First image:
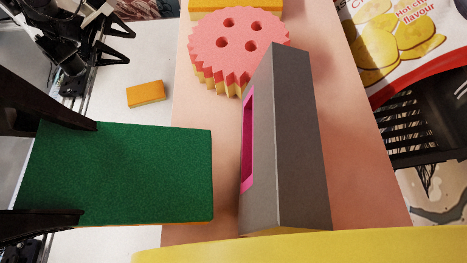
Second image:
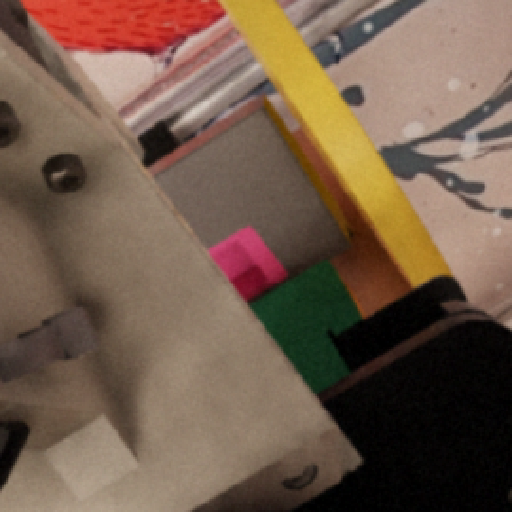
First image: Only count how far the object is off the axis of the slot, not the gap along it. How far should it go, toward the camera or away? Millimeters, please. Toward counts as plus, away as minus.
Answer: +3.8 mm

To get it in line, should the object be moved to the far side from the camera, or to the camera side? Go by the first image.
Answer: To the camera side, 3.8 mm.

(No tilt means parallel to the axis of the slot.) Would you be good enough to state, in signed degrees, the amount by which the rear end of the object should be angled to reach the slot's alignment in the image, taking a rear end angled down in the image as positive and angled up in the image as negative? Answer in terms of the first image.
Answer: -6°

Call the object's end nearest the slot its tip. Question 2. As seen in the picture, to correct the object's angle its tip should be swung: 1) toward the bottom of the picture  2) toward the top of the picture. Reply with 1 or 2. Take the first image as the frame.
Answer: 1

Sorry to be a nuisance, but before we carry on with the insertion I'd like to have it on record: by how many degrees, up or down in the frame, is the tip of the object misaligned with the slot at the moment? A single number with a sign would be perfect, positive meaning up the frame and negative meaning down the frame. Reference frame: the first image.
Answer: +6°

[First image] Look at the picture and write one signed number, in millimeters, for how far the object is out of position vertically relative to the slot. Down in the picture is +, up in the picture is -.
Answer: +33.7 mm

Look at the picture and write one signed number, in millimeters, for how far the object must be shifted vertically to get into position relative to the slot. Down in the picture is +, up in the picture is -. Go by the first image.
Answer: -33.7 mm

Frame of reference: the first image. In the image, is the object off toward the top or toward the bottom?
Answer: Bottom

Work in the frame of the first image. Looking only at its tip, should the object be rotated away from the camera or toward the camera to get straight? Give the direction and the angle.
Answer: Toward the camera, 4°

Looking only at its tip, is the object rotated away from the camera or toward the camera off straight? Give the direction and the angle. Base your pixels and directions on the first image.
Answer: Away from the camera, 4°
